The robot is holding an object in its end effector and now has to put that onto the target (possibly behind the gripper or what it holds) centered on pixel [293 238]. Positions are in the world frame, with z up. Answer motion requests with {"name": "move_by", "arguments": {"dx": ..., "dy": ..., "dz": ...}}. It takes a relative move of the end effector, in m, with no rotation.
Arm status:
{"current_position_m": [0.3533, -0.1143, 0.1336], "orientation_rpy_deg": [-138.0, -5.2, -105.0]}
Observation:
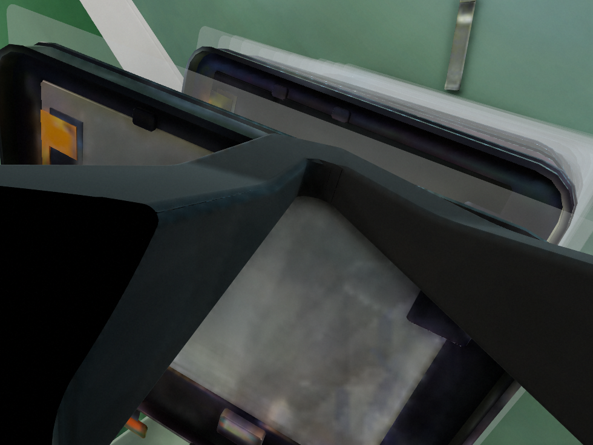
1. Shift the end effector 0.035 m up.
{"name": "move_by", "arguments": {"dx": 0.0000, "dy": 0.0000, "dz": 0.0350}}

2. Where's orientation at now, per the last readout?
[-138.0, -5.2, -105.0]
